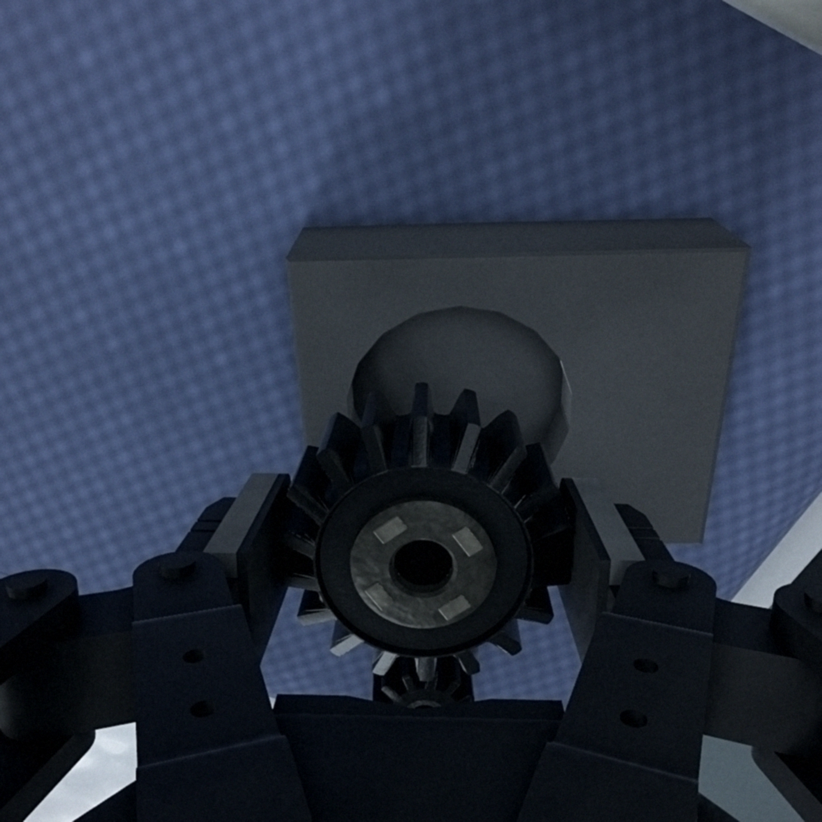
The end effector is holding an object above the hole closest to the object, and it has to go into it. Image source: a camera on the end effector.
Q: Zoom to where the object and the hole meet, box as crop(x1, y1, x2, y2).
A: crop(240, 170, 720, 650)
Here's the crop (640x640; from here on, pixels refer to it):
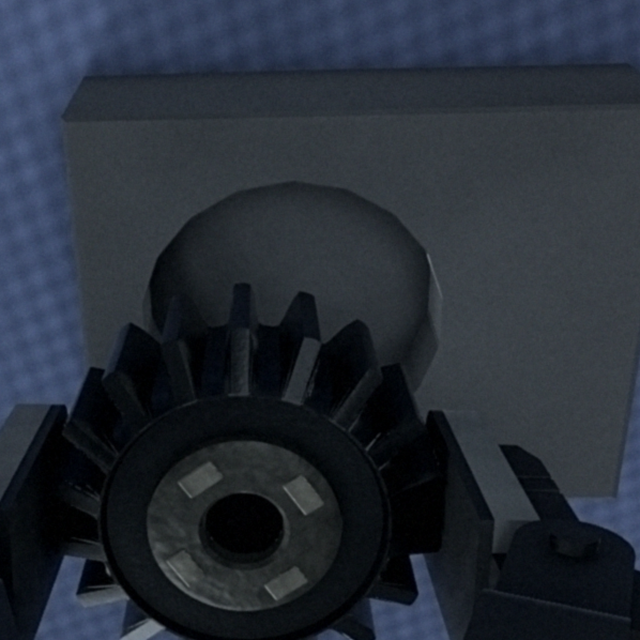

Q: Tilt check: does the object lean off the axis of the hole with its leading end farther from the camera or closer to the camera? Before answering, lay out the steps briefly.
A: Leading end at (246, 450)
20 mm back along its center line: (244, 520)
If it were straight, that would be at (245, 536)
The difference has a component of 14.7 px closer to the camera
At about 6.22 px/mm, that's 14.7 / 6.22 = 2.4 mm
Its rear end leans asin(2.4 / 20) = 7° that way, so its leading end points farther from the camera
Answer: farther

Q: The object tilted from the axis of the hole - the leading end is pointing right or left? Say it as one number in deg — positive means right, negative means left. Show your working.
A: Leading end at (246, 450)
20 mm back along its center line: (244, 520)
If it were straight, that would be at (245, 536)
The difference has a component of 0.7 px left
At about 7.71 px/mm, that's 0.7 / 7.71 = 0.1 mm
Its rear end leans asin(0.1 / 20) = 0° that way
Answer: 0

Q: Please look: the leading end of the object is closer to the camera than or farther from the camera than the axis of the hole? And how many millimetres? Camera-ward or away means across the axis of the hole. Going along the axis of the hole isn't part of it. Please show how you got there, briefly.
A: Leading end at (246, 450), hole at (291, 324)
Gap along the axis ≈ 37.1 mm
Pushed straight in, it lands at (246, 334)
Its miss has a component of 8.2 px farther from the camera
Scale that way ≈ 5.01 px/mm
Offset = 8.2 / 5.01 = 1.6 mm
Answer: farther, 1.6 mm

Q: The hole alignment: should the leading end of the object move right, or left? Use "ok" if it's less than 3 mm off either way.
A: right

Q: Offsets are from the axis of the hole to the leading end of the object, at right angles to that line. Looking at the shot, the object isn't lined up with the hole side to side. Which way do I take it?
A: Right

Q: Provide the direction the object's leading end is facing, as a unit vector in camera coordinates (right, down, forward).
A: [0.03, -0.34, 0.94]
